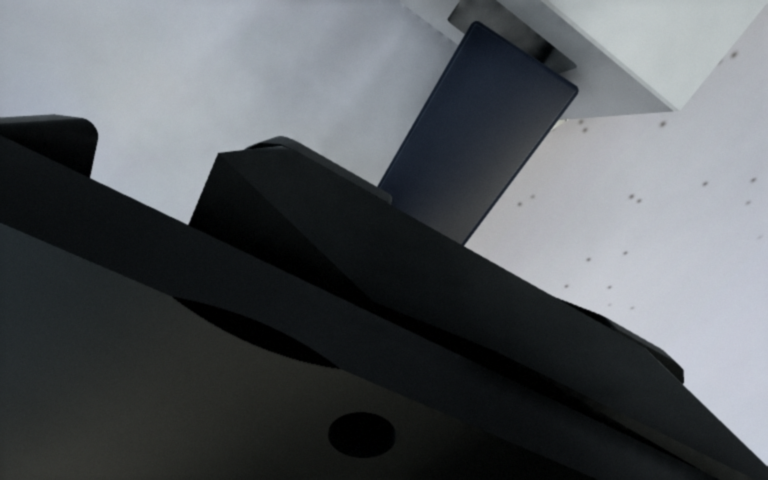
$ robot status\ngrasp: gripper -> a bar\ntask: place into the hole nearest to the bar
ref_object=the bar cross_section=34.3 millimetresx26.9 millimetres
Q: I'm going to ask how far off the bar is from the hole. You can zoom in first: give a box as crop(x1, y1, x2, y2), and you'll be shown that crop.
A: crop(310, 0, 690, 380)
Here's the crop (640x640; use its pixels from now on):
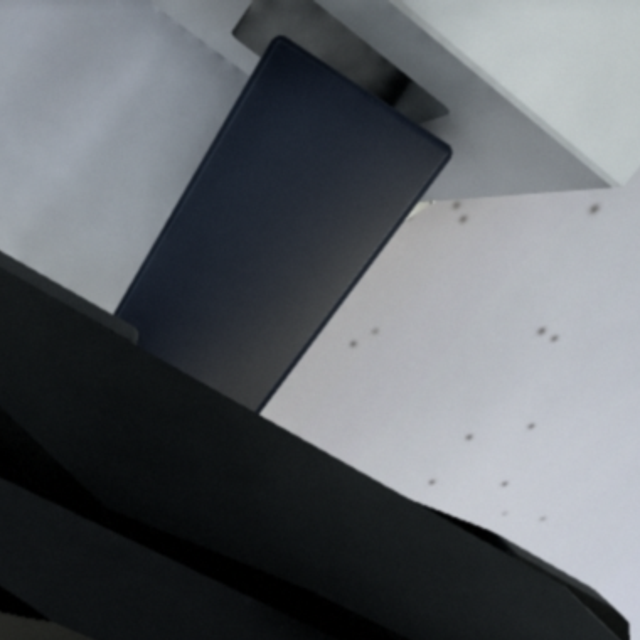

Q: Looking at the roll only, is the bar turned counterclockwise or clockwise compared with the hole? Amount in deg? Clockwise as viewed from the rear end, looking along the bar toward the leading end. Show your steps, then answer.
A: Across its leading end, its midline runs from [267, 50] to [427, 156]
Matched to the hole, that would run from [269, 47] to [421, 157]
So it's rolled about 8° counterclockwise
=> counterclockwise, 8°

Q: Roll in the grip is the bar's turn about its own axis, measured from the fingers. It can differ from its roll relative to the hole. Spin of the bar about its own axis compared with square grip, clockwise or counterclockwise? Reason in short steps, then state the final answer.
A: Across its leading end, its midline runs from [267, 50] to [427, 156]
Square in the fingers, that would run from [269, 47] to [421, 157]
So it's rolled about 8° counterclockwise
=> counterclockwise

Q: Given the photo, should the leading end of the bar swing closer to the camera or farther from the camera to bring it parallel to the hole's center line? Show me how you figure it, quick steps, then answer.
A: If it were straight, the bar would be seen about 69° from end-on
It's seen about 76° from end-on
Its rear end leans 76 - 69 = 7° farther from the camera, so its leading end points closer to the camera
=> farther

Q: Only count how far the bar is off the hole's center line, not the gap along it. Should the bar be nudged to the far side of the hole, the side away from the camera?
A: No

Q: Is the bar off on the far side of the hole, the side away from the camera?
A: Yes

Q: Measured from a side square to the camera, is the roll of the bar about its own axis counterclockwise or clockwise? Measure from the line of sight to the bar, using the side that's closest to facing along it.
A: clockwise

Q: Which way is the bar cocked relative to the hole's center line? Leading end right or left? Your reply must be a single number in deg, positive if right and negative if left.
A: 0
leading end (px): [348, 104]
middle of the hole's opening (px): [330, 69]
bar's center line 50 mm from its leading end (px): [195, 338]
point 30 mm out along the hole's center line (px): [232, 225]
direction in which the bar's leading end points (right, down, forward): [0.50, -0.79, -0.36]
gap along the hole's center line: 2.4 mm
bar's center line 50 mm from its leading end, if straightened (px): [193, 342]
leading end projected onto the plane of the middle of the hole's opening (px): [356, 91]
